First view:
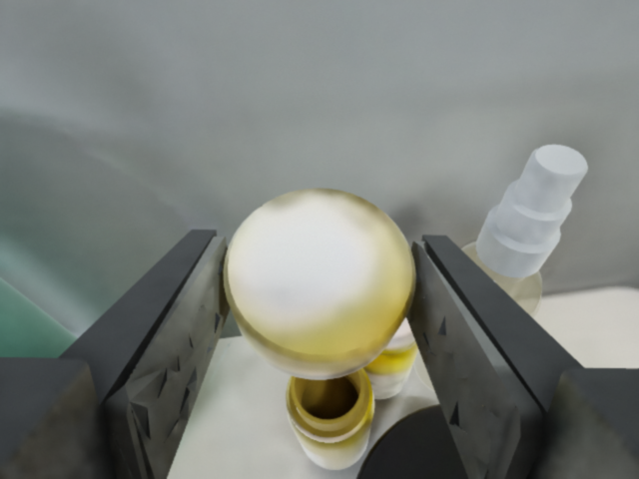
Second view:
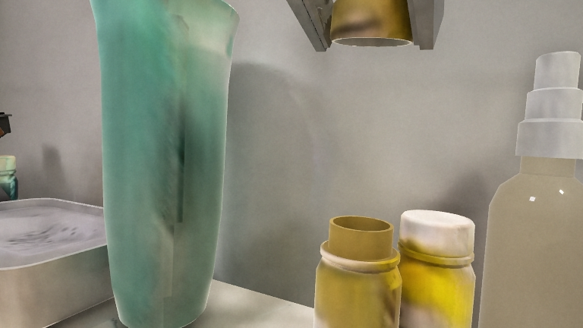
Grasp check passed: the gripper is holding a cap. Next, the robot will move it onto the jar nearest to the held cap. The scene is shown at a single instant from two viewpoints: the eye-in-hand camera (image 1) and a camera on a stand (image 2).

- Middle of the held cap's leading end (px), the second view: (371, 42)
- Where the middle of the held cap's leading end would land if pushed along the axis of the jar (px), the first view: (331, 399)
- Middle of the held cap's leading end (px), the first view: (317, 294)
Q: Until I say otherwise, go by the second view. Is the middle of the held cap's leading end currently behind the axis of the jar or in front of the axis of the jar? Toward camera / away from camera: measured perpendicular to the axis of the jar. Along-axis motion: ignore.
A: In front
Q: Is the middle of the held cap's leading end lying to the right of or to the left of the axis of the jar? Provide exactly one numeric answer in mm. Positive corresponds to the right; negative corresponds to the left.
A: -0.5
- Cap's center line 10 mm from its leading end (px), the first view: (319, 272)
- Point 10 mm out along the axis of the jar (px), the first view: (326, 374)
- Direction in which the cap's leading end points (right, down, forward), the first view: [-0.03, 0.49, 0.87]
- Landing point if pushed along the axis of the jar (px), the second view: (359, 226)
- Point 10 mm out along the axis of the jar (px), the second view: (362, 199)
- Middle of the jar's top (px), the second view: (361, 223)
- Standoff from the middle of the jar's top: 71.9 mm
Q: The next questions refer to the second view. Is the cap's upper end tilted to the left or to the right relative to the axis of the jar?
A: Right
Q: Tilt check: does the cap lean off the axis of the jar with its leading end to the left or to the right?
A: Left
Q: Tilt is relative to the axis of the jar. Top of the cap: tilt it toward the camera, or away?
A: Away
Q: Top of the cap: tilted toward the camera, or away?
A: Toward
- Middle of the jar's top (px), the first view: (327, 383)
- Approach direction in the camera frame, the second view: [-0.05, 1.00, 0.07]
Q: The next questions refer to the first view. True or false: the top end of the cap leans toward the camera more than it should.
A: True
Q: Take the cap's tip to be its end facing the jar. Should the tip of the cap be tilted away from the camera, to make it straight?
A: No
